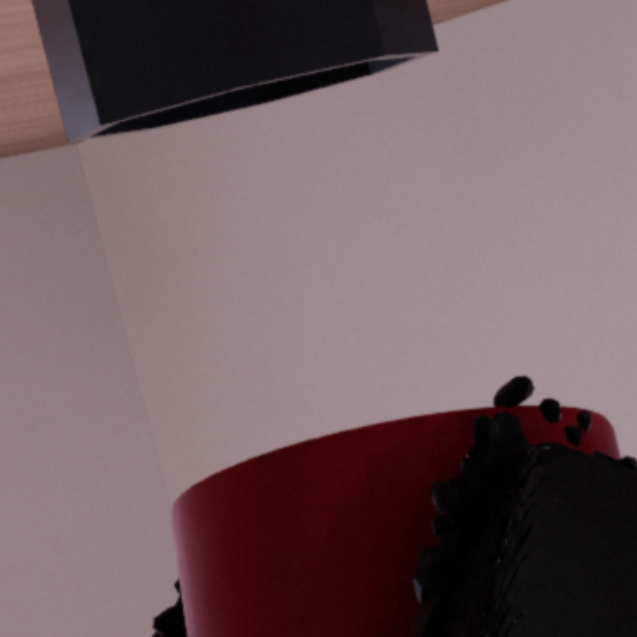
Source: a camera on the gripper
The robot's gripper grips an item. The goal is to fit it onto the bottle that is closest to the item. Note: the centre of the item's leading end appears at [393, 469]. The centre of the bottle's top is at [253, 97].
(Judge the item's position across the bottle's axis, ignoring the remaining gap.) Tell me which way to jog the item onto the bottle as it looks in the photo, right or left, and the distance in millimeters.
Left, 3.2 millimeters

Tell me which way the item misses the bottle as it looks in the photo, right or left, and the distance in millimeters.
Right, 3.2 millimeters

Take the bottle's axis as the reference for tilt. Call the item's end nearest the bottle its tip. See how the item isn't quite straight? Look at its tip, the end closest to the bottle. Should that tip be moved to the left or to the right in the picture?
Left

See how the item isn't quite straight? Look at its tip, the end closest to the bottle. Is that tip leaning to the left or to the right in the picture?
Right

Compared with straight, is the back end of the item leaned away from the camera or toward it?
Toward the camera

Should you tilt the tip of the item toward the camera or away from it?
toward

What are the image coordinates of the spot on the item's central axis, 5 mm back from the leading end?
[406, 538]

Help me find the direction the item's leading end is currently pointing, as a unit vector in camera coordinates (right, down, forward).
[-0.19, -0.93, 0.32]

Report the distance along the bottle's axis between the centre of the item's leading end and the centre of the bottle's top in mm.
28.1 mm

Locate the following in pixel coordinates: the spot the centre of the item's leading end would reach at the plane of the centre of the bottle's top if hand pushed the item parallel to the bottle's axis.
[297, 87]
